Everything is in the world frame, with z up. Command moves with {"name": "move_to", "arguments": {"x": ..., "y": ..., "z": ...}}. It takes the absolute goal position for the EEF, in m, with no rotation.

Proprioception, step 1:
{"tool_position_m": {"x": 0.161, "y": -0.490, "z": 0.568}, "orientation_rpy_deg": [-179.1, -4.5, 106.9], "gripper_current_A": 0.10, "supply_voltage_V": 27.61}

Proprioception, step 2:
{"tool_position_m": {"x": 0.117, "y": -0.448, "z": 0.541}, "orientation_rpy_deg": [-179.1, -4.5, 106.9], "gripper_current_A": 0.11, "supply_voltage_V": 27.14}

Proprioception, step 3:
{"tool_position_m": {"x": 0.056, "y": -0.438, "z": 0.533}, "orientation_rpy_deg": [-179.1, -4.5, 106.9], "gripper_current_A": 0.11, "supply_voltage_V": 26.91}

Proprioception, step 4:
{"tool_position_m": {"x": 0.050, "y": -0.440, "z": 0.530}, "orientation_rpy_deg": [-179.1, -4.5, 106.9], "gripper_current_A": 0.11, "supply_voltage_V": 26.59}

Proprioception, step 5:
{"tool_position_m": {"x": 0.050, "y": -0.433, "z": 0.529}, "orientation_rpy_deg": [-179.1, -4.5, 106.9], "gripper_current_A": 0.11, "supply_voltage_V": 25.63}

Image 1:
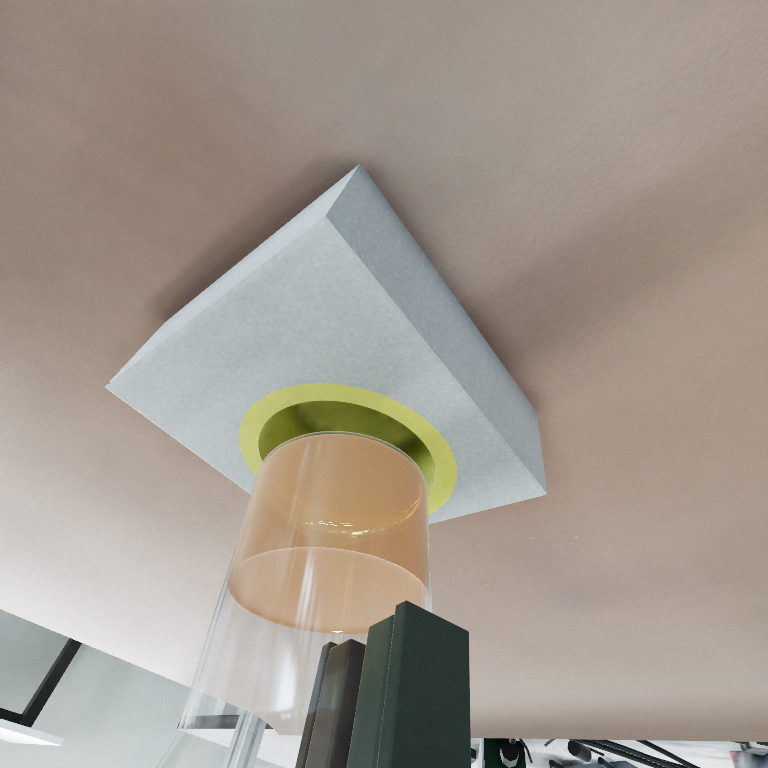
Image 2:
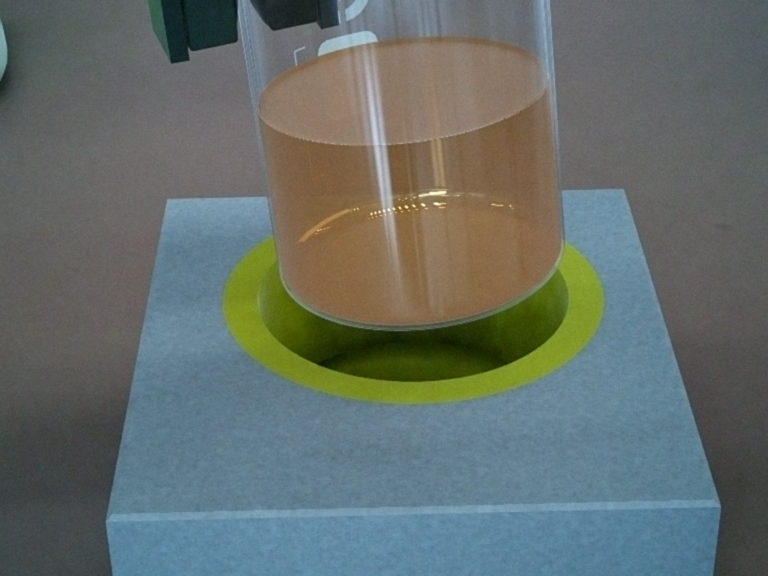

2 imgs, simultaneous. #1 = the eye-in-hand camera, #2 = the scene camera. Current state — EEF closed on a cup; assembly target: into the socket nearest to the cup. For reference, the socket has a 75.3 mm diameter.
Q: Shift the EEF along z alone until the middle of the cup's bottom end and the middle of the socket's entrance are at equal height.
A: {"name": "move_to", "arguments": {"x": 0.050, "y": -0.433, "z": 0.524}}
